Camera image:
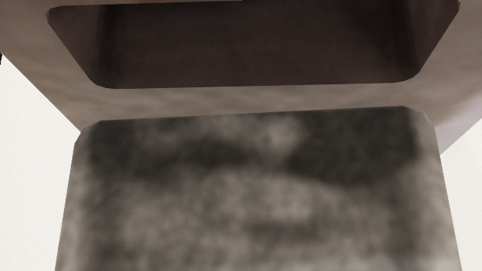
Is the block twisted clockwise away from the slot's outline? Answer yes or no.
No
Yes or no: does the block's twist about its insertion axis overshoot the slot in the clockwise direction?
No
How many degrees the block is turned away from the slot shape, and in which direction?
3° counterclockwise
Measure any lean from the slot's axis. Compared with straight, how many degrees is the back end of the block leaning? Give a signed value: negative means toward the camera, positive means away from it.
-3°
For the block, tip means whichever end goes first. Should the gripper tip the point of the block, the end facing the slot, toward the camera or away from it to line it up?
Toward the camera
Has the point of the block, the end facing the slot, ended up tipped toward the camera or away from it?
Away from it
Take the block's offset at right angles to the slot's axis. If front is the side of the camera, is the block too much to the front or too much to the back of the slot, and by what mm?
Too much to the back, 11.5 mm.
